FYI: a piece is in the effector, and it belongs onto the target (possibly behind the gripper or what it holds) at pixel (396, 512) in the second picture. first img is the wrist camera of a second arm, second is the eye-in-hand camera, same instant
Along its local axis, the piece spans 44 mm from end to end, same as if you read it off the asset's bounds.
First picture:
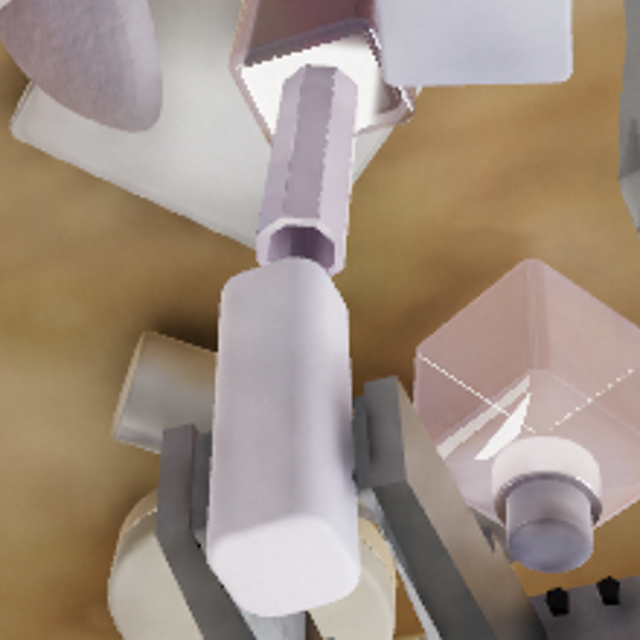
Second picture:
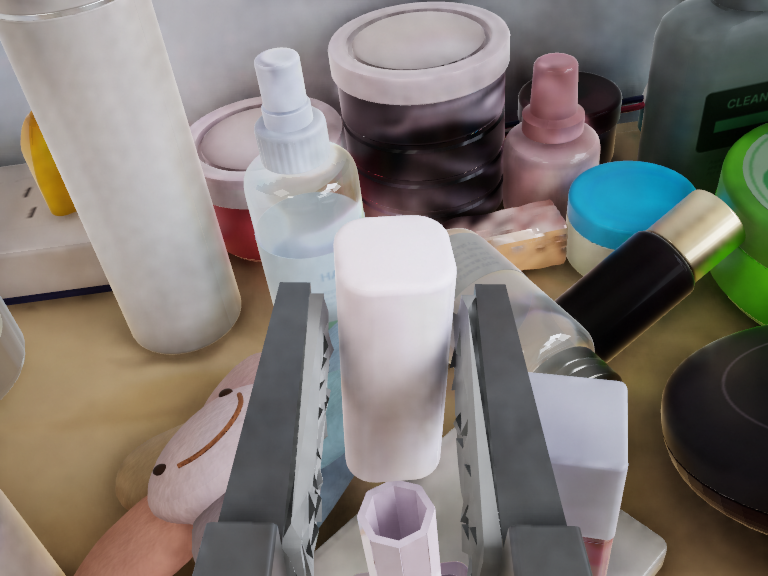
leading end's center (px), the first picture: [284, 303]
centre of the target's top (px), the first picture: [300, 251]
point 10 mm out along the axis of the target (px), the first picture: [293, 298]
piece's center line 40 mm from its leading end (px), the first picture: [283, 545]
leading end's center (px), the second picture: [391, 442]
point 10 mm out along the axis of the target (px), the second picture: [390, 480]
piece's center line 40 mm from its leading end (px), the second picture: [393, 268]
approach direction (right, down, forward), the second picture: [0.10, 0.74, 0.66]
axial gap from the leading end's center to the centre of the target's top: 15 mm
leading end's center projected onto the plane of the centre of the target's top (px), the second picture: [398, 492]
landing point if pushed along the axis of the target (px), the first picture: [294, 230]
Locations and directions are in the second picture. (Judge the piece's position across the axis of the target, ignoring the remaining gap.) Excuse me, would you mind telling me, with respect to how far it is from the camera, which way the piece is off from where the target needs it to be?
Too far from the camera
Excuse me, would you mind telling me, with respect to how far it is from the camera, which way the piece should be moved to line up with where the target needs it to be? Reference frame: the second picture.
Nearer the camera
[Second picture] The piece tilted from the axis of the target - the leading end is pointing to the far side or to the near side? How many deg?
far side, 2°
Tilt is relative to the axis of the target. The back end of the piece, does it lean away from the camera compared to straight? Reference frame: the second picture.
No
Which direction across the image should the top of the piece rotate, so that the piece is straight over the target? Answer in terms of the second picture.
Left
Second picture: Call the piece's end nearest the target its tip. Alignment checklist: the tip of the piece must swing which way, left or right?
right
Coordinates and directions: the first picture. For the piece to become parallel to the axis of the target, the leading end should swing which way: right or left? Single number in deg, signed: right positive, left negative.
6
